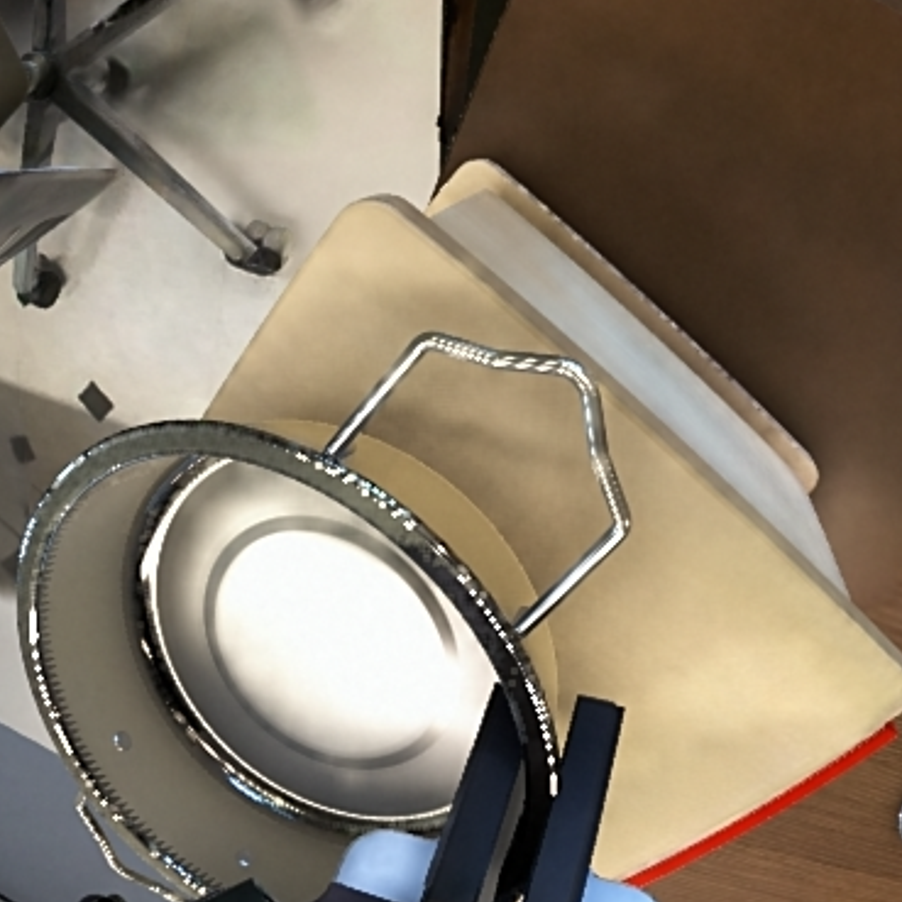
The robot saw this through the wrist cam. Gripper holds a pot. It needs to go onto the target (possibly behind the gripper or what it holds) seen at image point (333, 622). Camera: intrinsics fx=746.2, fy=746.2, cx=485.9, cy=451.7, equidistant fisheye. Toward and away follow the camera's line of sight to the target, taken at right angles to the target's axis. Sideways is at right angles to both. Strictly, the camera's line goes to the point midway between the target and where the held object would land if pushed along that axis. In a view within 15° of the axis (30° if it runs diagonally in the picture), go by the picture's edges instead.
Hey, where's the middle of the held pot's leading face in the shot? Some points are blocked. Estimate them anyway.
[324, 650]

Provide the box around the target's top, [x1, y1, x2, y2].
[64, 177, 773, 851]

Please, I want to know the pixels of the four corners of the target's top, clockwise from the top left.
[360, 177], [773, 539], [332, 851], [64, 656]

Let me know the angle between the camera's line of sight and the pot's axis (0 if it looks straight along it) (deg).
39

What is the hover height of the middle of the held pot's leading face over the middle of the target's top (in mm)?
13.4

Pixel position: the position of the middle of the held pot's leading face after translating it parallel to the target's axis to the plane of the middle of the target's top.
[346, 609]

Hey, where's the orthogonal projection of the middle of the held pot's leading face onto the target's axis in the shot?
[310, 664]

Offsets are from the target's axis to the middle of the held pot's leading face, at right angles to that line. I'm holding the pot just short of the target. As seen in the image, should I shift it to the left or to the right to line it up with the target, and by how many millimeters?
To the left, 1.1 mm

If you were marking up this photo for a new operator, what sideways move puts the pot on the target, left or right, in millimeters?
Left, 1.1 mm

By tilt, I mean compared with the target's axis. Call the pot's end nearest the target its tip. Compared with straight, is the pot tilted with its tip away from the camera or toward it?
It's tilted with its tip away from the camera.

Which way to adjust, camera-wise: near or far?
Far.
